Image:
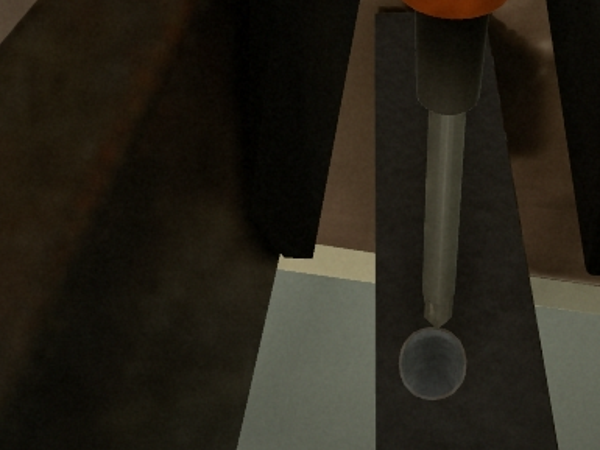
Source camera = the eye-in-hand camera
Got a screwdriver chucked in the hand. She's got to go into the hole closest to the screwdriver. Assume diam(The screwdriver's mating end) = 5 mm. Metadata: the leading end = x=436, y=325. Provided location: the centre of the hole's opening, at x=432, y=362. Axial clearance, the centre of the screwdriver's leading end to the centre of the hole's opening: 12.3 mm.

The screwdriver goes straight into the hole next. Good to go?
Not yet. Swing the screwdriver's back end 9 degrees to the near side, pivoting on its leading end. Then slide it straight in.
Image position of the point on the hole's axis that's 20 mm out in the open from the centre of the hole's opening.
x=435, y=298
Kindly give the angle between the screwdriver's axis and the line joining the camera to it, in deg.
35
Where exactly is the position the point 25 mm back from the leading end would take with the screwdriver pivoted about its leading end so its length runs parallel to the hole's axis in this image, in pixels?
x=441, y=233
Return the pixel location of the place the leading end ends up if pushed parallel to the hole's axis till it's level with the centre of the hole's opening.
x=435, y=363
